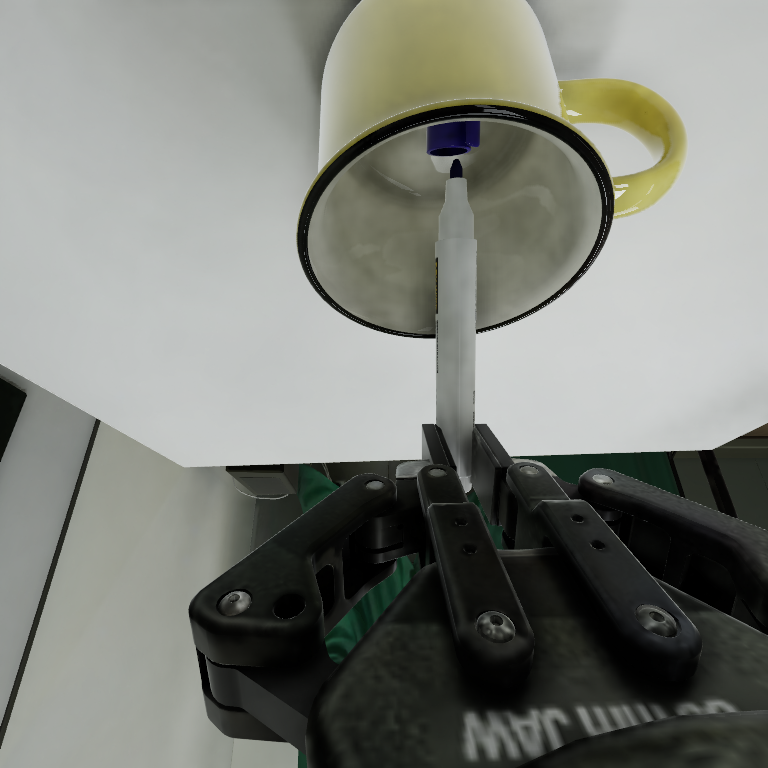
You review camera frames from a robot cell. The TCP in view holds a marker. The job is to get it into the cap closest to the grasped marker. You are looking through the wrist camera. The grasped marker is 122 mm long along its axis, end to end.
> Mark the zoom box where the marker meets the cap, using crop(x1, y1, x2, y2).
crop(420, 140, 530, 250)
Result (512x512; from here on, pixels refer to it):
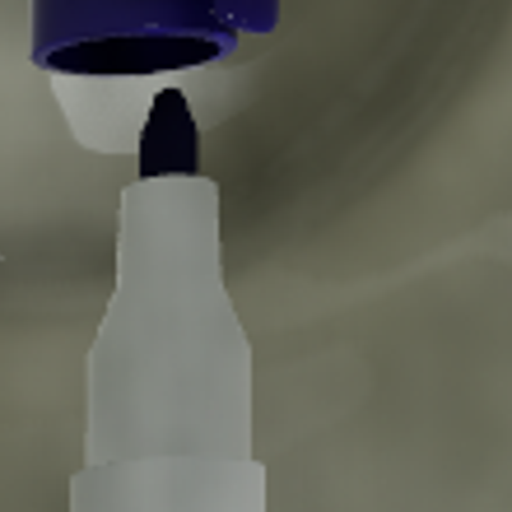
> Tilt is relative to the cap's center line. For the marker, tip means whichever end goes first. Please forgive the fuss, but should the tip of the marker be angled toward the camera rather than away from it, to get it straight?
Yes
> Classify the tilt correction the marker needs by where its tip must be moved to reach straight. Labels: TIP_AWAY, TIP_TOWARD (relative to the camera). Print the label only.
TIP_TOWARD
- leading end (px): (169,86)
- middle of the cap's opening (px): (133,55)
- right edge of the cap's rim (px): (221,50)
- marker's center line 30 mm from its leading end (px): (167,494)
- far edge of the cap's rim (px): (133,74)
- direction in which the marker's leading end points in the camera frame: [-0.02, -0.99, -0.13]
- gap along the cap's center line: 2 mm
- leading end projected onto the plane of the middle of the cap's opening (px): (169,52)
